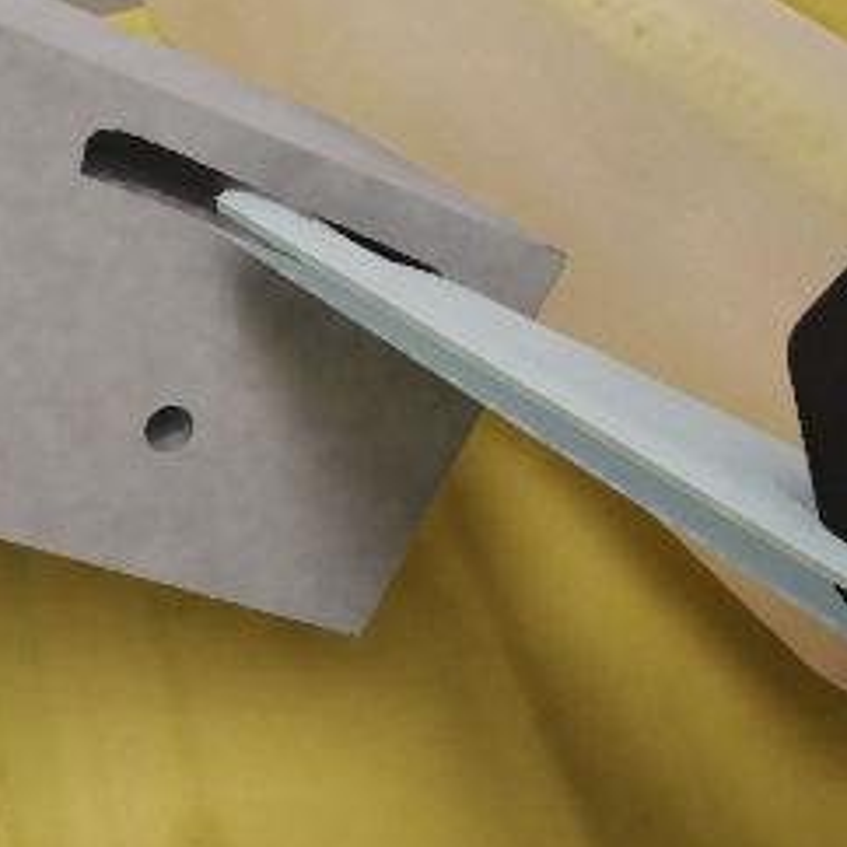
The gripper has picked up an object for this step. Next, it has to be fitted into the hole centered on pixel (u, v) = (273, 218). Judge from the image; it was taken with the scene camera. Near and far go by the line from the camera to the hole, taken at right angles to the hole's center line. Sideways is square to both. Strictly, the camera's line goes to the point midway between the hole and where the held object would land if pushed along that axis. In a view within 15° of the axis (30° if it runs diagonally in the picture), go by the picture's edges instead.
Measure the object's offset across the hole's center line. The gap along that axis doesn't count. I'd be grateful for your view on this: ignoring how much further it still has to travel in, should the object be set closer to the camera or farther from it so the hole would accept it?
closer
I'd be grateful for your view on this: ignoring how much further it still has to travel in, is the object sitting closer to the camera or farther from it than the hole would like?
farther
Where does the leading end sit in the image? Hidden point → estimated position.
(388, 270)
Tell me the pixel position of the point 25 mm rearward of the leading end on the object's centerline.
(546, 356)
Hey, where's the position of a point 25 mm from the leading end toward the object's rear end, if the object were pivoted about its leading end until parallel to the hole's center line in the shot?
(533, 383)
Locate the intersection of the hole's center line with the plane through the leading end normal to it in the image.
(295, 236)
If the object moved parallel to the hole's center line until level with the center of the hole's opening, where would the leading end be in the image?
(364, 252)
